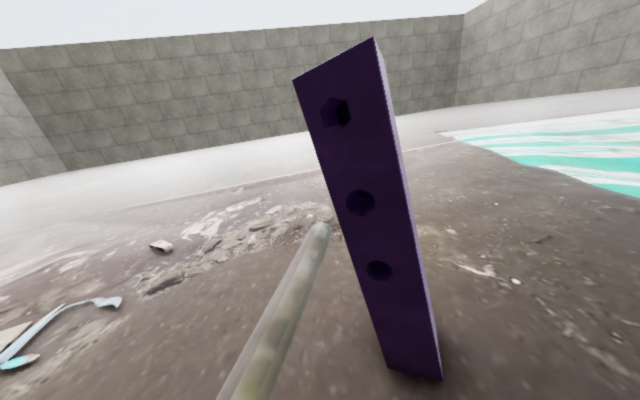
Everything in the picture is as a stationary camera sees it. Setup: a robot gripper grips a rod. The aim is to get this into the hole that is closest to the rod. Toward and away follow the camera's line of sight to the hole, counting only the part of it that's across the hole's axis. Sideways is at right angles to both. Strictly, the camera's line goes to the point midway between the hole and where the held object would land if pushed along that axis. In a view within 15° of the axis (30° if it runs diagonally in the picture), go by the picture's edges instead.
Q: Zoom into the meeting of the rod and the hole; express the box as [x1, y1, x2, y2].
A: [280, 140, 410, 270]
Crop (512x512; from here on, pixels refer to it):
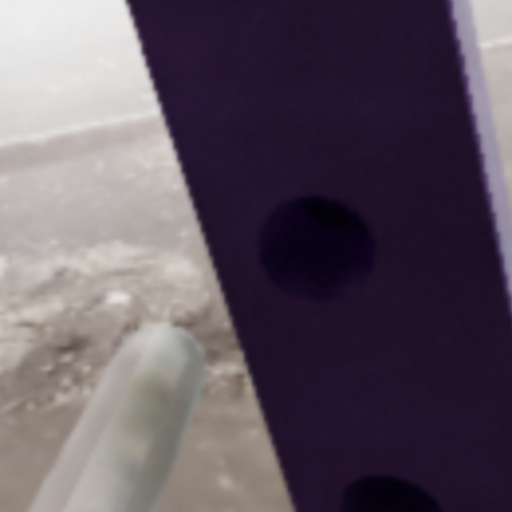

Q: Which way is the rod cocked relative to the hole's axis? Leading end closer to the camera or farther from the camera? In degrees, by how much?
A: closer, 2.8°

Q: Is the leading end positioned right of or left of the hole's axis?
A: left

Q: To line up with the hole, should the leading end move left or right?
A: right

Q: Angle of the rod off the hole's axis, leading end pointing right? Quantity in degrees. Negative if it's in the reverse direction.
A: -6.1

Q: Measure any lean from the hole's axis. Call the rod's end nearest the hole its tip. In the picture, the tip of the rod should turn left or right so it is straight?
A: right
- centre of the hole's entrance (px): (314, 250)
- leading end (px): (170, 348)
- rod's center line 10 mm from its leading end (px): (132, 433)
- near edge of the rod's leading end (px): (184, 319)
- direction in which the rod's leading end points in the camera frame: [0.28, -0.50, 0.82]
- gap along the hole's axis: 2.39 cm
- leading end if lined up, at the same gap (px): (257, 377)
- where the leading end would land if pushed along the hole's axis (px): (246, 231)
